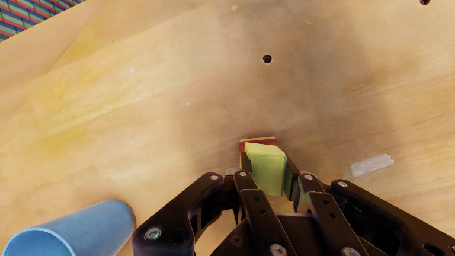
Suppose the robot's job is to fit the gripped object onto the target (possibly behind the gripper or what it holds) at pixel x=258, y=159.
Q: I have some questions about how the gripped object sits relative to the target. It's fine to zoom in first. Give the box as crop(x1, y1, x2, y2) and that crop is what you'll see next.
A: crop(200, 90, 300, 190)
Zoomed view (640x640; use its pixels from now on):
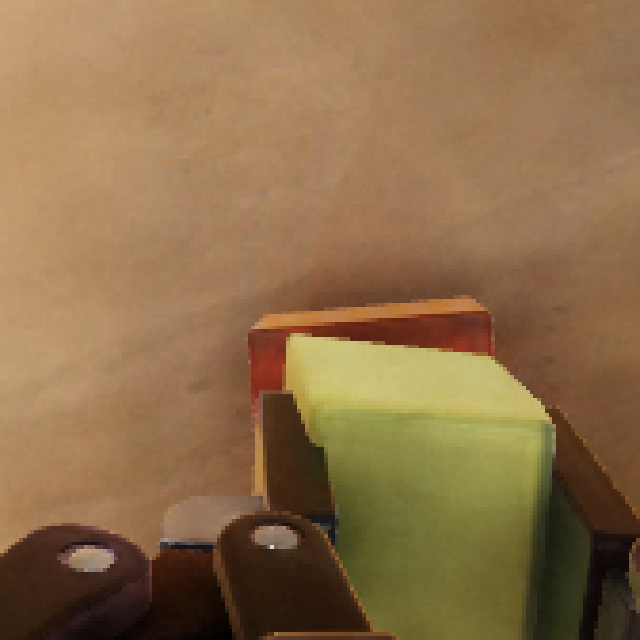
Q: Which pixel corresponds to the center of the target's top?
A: [377, 441]
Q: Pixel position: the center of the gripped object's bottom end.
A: [382, 450]
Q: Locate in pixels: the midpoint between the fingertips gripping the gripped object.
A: [397, 459]
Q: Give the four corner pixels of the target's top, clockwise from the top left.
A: [241, 330], [492, 308], [516, 556], [265, 571]
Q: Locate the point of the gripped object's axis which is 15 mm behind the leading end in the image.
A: [388, 494]
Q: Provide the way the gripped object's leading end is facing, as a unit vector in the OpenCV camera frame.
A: [0.11, -0.21, 0.97]
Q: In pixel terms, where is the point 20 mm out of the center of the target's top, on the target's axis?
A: [381, 469]
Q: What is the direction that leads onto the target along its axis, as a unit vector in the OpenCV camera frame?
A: [0.14, -0.02, 0.99]
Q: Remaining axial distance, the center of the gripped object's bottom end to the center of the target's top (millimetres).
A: Unclear when looking along the axis: roughly 0 to 15 mm. A look from the side would help.
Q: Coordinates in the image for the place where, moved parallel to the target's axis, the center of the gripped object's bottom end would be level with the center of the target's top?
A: [380, 442]
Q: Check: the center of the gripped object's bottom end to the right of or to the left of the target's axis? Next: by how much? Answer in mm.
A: Right, 1 mm
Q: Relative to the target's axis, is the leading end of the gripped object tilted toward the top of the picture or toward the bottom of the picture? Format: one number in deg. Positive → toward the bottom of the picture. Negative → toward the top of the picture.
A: -11
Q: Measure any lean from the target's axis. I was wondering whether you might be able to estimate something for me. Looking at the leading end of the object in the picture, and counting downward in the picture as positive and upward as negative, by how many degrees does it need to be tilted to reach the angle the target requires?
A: +11°
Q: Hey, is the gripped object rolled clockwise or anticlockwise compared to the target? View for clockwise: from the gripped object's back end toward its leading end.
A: Clockwise
